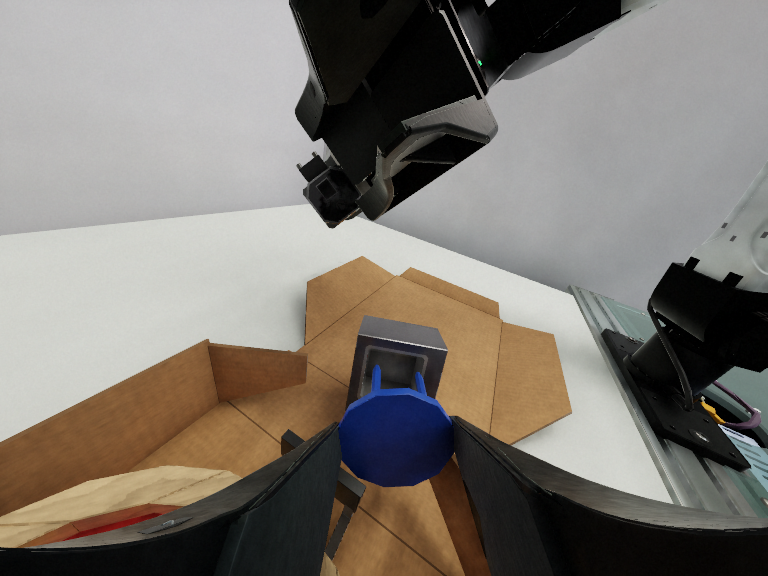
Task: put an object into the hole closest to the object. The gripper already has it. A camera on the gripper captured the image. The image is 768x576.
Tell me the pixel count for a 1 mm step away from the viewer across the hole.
1.5
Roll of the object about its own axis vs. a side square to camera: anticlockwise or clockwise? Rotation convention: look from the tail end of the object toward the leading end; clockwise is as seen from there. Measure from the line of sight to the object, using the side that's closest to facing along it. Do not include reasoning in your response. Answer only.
clockwise
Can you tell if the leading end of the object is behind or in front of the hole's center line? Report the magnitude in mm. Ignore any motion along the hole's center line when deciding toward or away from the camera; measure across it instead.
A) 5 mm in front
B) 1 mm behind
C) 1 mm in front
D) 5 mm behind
D
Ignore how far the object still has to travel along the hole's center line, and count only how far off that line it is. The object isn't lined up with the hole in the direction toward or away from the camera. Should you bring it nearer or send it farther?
Nearer
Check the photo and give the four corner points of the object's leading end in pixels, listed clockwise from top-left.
(375, 363), (420, 371), (410, 408), (367, 401)
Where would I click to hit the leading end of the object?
(393, 386)
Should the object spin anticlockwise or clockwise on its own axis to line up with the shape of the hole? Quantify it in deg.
anticlockwise, 1 deg
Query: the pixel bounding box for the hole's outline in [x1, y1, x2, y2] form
[359, 347, 425, 406]
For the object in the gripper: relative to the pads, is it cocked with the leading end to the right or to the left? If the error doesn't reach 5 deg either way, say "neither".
neither
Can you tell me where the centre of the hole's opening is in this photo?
(391, 378)
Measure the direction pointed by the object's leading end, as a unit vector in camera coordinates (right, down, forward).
[0.01, -0.27, 0.96]
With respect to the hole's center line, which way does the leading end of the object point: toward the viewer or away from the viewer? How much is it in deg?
toward, 4 deg
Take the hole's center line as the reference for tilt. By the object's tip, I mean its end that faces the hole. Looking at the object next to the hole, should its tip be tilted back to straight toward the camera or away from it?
Its tip should be tilted back away from the camera.
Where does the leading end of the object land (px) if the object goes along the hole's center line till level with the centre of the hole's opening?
(393, 385)
